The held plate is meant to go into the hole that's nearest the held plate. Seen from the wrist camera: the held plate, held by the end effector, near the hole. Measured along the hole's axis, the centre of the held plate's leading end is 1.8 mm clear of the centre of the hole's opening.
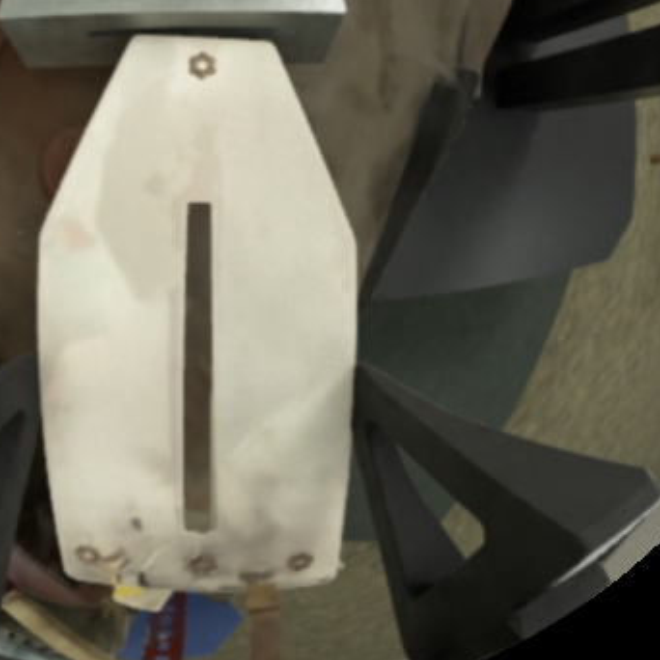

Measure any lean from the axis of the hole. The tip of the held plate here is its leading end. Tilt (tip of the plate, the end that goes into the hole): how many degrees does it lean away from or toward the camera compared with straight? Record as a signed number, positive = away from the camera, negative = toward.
-7°

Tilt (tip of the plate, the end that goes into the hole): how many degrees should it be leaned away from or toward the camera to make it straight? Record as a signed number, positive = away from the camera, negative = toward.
7°

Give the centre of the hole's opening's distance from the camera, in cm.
12.0 cm

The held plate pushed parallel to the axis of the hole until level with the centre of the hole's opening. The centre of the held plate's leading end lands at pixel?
(200, 30)

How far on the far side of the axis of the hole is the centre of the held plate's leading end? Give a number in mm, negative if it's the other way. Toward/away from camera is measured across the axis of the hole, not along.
0.2

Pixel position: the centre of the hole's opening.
(192, 30)

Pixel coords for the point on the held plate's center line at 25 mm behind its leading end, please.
(197, 122)

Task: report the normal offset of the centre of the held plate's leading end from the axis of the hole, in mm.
2.2
